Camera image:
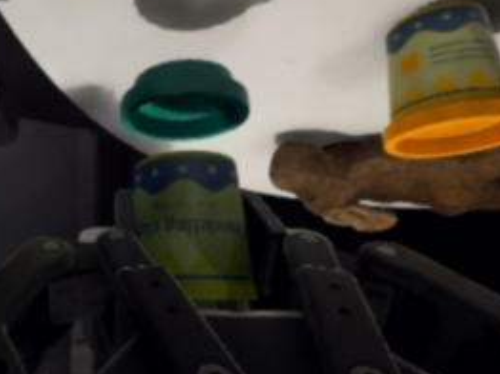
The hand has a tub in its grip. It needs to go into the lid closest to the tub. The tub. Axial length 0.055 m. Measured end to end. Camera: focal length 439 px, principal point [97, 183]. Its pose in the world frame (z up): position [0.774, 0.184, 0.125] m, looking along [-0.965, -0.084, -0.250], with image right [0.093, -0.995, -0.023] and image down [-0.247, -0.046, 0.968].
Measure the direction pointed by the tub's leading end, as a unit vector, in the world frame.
[0.00, 0.01, -1.00]
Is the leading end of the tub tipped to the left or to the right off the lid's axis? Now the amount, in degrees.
left, 1°
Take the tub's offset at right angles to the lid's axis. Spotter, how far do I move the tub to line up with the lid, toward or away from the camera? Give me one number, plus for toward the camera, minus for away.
-5.9 mm
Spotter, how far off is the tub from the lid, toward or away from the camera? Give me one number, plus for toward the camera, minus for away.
+5.9 mm
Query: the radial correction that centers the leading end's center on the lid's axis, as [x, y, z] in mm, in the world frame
[-5.6, -1.8, 0.0]
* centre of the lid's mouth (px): [183, 119]
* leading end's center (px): [184, 164]
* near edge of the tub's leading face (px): [184, 149]
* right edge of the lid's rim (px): [239, 116]
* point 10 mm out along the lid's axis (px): [184, 143]
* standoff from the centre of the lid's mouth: 20.7 mm
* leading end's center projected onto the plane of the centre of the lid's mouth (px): [183, 114]
